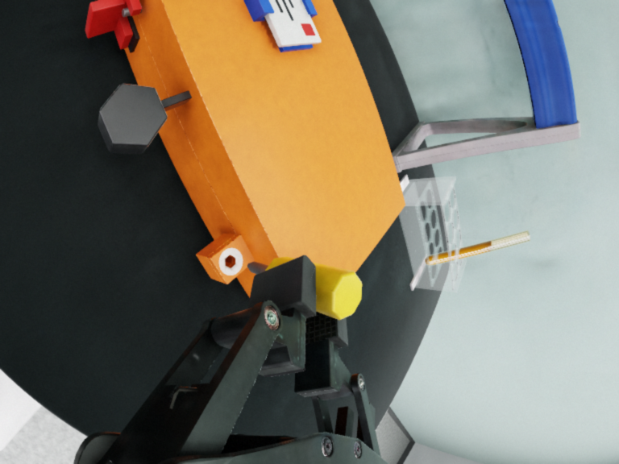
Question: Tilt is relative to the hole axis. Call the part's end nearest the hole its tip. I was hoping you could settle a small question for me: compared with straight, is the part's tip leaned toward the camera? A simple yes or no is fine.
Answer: No
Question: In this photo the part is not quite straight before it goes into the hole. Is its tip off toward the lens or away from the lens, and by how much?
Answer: Away from the lens, 2°
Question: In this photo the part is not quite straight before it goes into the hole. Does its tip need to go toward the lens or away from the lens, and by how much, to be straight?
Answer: Toward the lens, 2°
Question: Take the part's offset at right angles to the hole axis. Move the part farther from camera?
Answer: Yes
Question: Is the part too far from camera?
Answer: No
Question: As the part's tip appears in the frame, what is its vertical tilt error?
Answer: Tip tilted up
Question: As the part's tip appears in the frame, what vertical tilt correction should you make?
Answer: Tip tilted down
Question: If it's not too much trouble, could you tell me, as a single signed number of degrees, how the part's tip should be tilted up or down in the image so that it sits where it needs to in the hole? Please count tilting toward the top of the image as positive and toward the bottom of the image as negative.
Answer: -3°
